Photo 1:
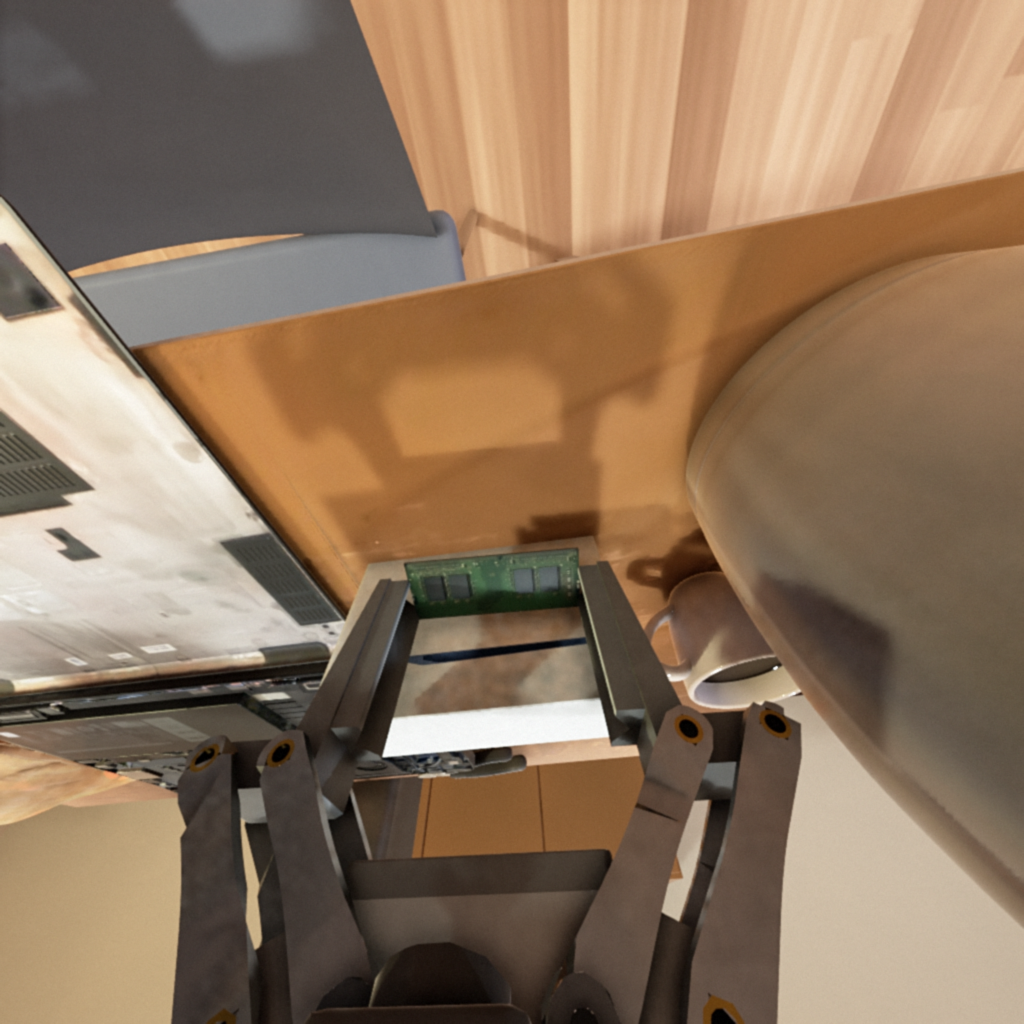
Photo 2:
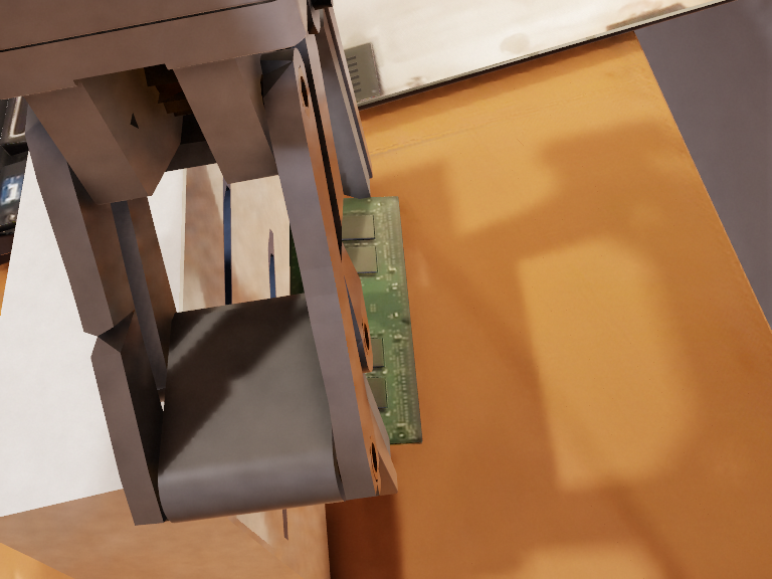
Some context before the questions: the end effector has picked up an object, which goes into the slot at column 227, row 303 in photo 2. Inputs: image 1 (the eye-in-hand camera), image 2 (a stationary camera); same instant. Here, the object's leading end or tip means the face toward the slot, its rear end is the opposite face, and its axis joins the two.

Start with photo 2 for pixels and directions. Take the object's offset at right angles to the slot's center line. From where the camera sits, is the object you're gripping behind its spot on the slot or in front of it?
Behind

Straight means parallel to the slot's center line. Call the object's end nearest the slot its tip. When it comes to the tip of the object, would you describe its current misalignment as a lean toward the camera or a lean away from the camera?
Toward

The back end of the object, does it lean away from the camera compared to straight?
Yes

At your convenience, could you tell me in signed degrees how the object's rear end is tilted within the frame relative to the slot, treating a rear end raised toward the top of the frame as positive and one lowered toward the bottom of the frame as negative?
-12.2°

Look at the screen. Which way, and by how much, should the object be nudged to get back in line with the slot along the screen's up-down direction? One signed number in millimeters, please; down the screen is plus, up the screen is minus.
-6 mm

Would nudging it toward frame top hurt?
No

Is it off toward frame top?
No
